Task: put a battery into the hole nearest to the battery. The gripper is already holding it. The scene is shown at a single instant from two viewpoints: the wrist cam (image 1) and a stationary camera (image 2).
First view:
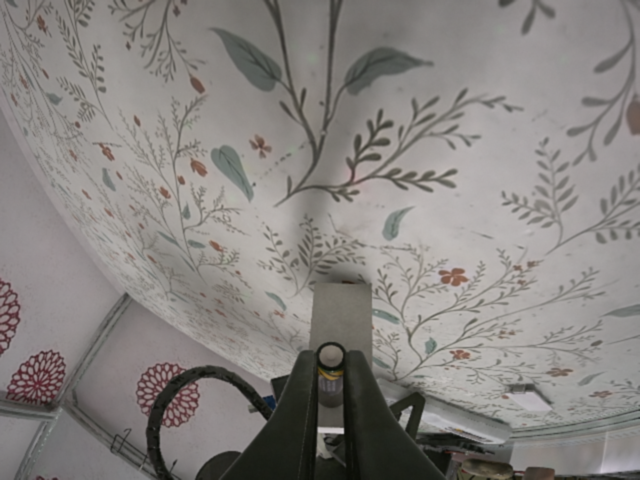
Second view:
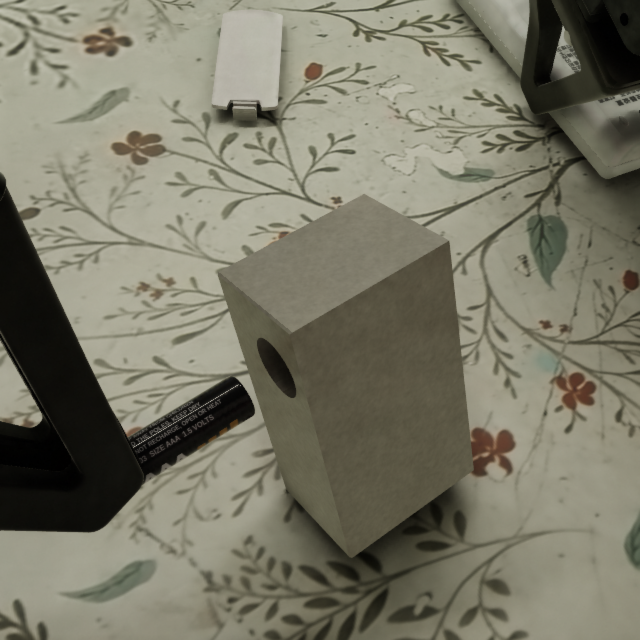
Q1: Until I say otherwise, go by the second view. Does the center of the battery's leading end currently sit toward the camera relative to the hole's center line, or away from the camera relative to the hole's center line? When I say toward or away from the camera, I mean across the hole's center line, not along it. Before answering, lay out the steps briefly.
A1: Leading end at [244, 394], hole at [276, 368]
Gap along the axis ≈ 9.1 mm
Pushed straight in, it lands at [278, 373]
Its miss has a component of 1.1 px away from the camera
Scale that way ≈ 1.26 px/mm
Offset = 1.1 / 1.26 = 0.9 mm
Answer: Away
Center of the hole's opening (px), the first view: [331, 391]
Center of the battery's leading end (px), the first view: [331, 384]
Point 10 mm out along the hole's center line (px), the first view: [331, 387]
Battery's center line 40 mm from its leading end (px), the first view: [331, 358]
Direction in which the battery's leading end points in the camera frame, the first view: [0.03, 0.62, 0.78]
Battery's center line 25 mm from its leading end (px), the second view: [145, 454]
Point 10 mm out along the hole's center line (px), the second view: [238, 390]
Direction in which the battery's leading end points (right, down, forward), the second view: [0.80, -0.48, 0.35]
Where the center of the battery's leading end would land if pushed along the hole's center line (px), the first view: [331, 388]
